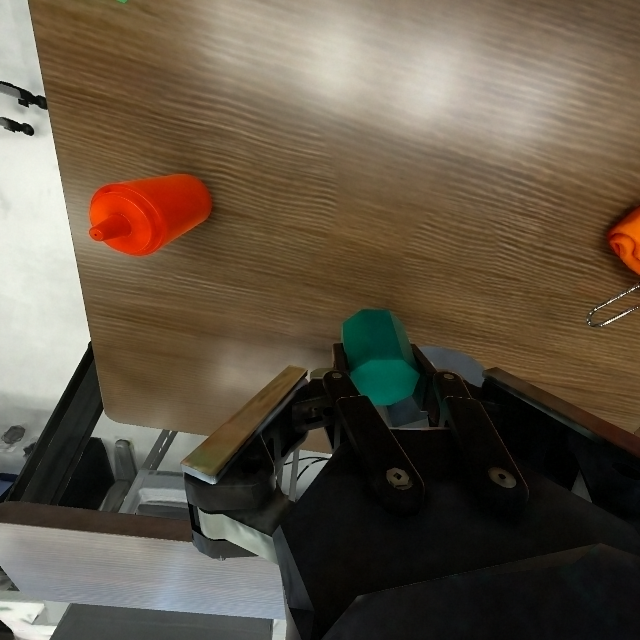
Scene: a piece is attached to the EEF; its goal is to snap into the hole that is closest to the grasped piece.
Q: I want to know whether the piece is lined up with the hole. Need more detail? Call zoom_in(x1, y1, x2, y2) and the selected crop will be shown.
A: zoom_in(320, 270, 520, 470)
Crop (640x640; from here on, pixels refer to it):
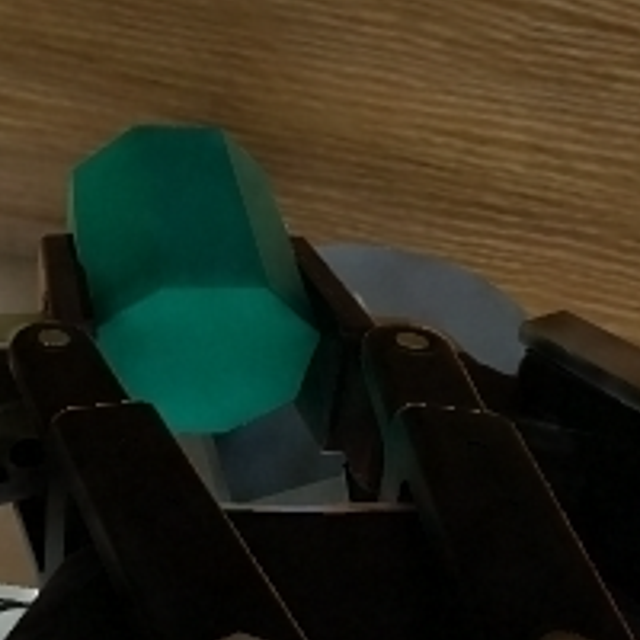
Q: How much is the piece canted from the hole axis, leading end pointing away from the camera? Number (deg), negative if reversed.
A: 9
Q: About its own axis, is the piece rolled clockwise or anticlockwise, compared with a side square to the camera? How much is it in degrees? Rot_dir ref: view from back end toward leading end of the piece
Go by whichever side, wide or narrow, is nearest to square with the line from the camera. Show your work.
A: Across its leading end, its midline runs from (198, 346) to (280, 302)
Square to the camera, that would run from (207, 362) to (270, 287)
So it's rolled about 28° clockwise
So: 28° clockwise
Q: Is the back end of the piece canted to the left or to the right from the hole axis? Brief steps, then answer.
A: Leading end at (238, 325)
30 mm back along its center line: (139, 242)
If it were straight, that would be at (190, 198)
The difference has a component of 62.5 px to the left
At about 5.82 px/mm, that's 62.5 / 5.82 = 10.7 mm
Its back end leans asin(10.7 / 30) = 21° that way, so its leading end points to the right
So: left
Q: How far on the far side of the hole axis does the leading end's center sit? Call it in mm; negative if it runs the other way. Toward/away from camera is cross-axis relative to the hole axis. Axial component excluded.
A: 0.6
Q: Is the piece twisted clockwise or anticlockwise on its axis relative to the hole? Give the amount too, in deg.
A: 7° clockwise
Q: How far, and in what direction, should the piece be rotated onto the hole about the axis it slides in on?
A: 7 degrees counterclockwise
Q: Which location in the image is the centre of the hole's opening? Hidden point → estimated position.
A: (296, 391)
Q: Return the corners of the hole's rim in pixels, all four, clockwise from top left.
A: (178, 350), (358, 292), (449, 444), (221, 509)
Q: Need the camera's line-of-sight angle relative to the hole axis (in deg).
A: 45
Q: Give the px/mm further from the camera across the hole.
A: 3.9
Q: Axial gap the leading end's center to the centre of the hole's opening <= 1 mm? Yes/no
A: no
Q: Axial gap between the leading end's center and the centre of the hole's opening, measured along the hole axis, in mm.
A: 19.7 mm
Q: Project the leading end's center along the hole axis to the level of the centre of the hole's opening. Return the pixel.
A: (266, 397)
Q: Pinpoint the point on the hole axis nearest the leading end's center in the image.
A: (269, 317)
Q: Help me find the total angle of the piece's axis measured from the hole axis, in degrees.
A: 23
